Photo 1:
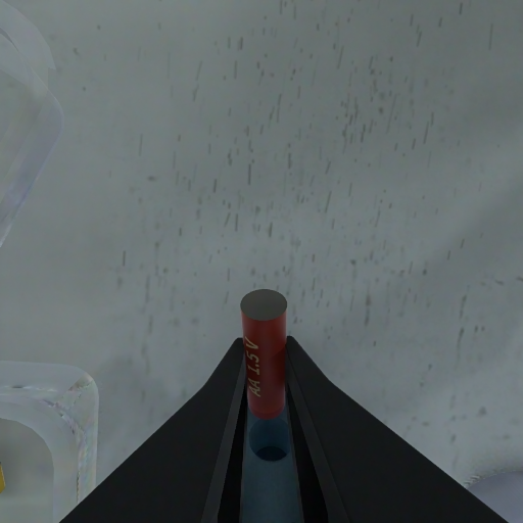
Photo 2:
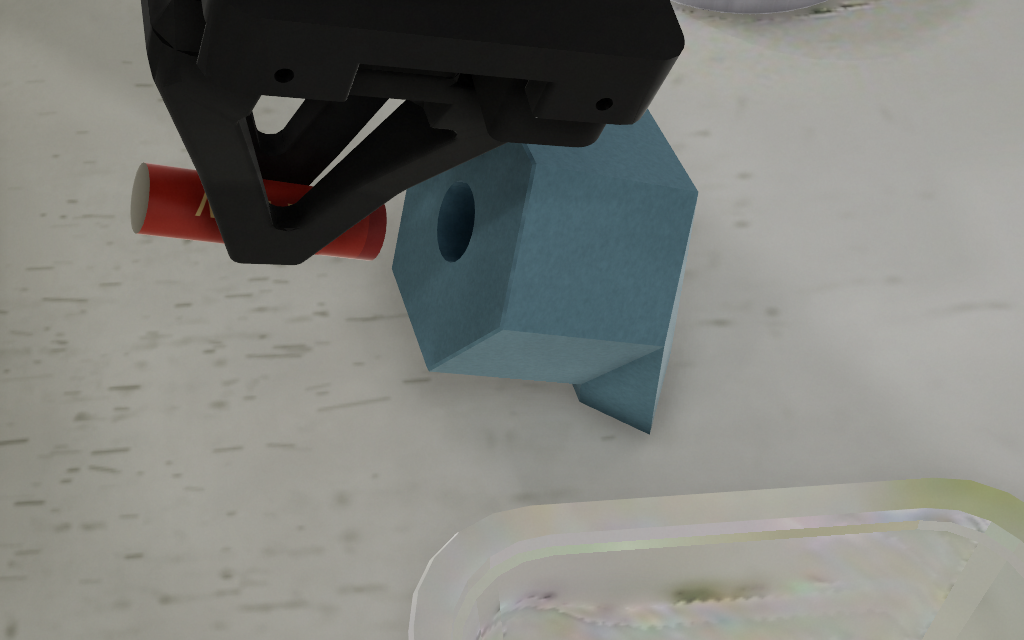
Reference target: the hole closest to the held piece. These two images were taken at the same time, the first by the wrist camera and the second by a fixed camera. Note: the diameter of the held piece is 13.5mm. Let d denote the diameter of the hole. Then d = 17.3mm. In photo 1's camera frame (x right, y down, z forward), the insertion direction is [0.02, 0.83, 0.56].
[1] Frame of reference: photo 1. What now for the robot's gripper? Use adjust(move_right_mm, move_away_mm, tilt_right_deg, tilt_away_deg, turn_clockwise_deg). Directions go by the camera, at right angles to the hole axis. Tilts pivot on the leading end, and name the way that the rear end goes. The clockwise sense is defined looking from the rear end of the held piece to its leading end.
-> adjust(1.6, -3.9, 1, 0, 0)
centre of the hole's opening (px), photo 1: (271, 437)
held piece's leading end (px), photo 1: (266, 403)
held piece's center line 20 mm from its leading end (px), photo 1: (265, 369)
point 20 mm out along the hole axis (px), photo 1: (271, 408)
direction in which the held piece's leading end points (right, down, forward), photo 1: [0.03, 0.83, 0.56]
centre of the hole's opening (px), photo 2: (455, 221)
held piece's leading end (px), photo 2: (378, 228)
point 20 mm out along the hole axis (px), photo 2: (368, 208)
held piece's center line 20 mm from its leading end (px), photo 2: (286, 216)
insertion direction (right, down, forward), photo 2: [0.87, 0.09, 0.48]
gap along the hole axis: 16.4 mm
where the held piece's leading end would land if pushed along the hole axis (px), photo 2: (449, 238)
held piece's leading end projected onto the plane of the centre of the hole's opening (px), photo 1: (266, 427)
